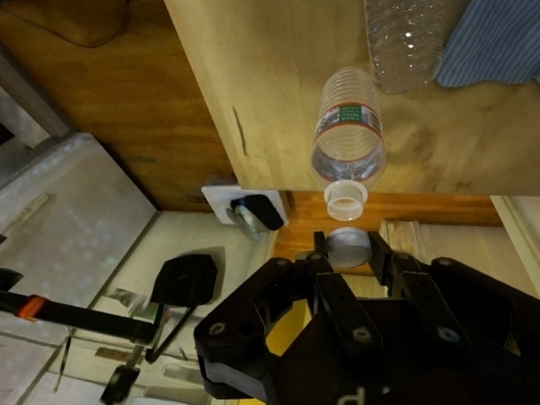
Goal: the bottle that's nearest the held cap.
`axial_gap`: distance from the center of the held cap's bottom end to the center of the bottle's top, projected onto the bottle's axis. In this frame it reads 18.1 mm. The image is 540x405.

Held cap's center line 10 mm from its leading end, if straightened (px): [345, 252]
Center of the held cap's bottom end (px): [346, 239]
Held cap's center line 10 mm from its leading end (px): [348, 252]
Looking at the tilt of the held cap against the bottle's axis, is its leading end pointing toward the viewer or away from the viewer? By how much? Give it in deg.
Away, 1°
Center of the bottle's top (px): [344, 210]
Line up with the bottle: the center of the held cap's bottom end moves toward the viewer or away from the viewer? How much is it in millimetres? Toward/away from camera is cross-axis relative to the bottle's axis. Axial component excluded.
Toward, 11.2 mm
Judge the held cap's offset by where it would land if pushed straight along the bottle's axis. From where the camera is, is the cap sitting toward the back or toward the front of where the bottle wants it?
back
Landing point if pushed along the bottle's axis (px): [346, 220]
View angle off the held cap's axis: 55°
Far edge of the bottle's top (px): [344, 221]
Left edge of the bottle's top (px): [327, 209]
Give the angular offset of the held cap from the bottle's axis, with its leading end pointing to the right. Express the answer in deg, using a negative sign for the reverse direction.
-9
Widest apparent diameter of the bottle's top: 36 px
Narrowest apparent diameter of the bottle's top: 23 px
